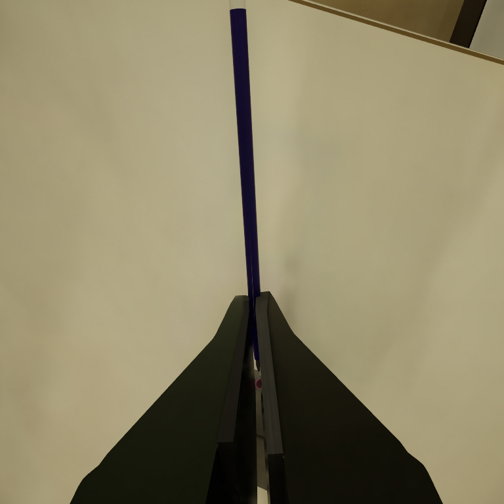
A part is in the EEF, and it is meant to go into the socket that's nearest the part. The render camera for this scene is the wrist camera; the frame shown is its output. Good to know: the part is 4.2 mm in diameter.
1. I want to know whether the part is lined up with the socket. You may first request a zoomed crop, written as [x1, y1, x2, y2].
[160, 320, 280, 440]
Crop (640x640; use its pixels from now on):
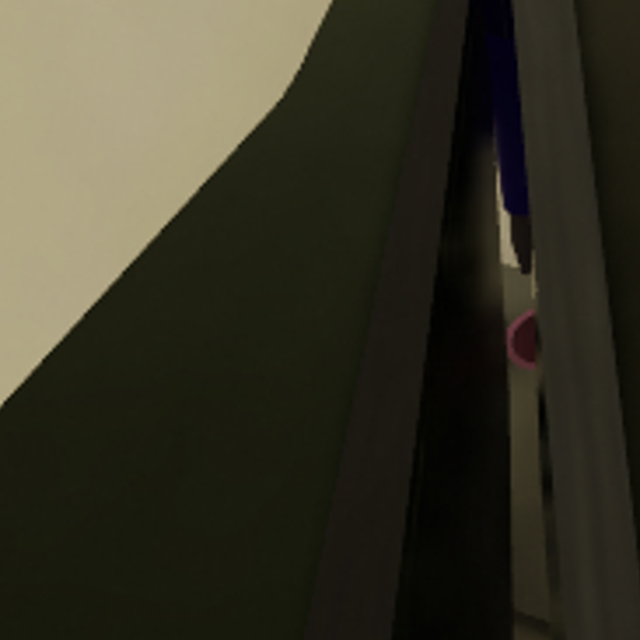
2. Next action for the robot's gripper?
Tilt the part's rear end 8 deg left, pivoting on its leading end. Move the part 2.8 mm away from the camera. Then slide it straight in.
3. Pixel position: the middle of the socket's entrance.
[547, 336]
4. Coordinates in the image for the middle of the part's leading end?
[526, 271]
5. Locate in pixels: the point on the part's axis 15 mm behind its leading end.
[515, 79]
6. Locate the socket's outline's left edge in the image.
[512, 346]
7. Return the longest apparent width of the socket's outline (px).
73 px
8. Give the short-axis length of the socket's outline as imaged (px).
52 px
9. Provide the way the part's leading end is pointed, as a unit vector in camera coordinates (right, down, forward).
[0.05, 0.92, 0.38]
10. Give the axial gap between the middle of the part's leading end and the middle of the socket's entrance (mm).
8.4 mm
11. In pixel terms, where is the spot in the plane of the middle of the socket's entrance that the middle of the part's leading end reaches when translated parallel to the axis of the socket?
[549, 367]
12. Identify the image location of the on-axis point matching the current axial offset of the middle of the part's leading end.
[524, 242]
